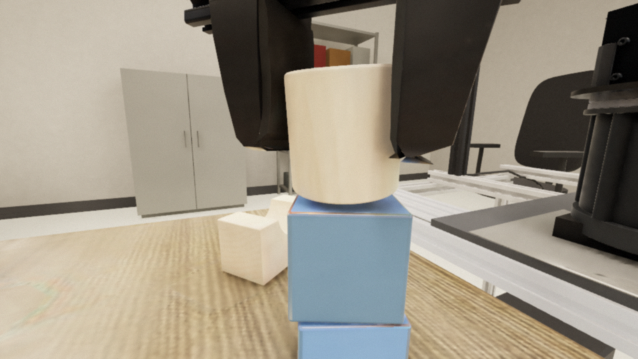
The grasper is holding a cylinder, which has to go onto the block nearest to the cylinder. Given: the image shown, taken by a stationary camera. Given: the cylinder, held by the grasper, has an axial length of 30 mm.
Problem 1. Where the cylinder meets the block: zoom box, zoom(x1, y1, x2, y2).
zoom(190, 10, 470, 290)
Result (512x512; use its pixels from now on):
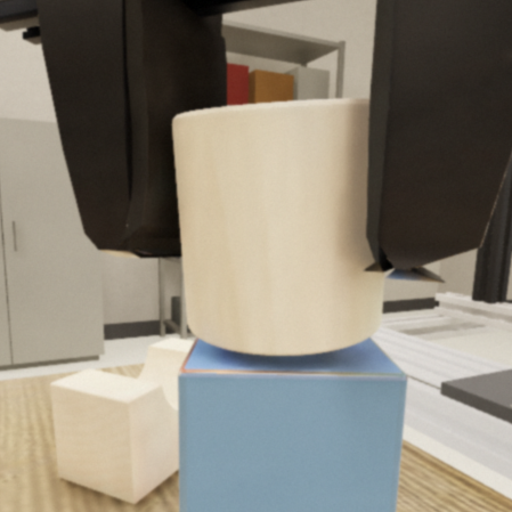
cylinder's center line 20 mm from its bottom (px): (281, 185)
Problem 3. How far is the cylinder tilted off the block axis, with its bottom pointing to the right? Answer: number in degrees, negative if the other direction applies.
3
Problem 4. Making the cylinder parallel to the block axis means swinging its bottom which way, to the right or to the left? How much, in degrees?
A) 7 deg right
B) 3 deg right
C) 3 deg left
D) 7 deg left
C
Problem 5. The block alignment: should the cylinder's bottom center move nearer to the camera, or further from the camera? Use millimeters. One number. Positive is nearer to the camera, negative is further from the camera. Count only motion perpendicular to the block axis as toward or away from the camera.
0
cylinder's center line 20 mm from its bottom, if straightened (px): (287, 184)
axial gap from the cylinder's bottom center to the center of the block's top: 4 mm
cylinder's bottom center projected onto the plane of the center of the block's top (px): (281, 343)
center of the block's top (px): (285, 343)
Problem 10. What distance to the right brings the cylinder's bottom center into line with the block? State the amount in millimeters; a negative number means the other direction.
1
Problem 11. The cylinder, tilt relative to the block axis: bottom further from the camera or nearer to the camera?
further
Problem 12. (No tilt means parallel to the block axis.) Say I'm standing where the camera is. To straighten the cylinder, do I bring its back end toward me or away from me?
Away
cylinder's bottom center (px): (282, 318)
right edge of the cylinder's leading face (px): (380, 317)
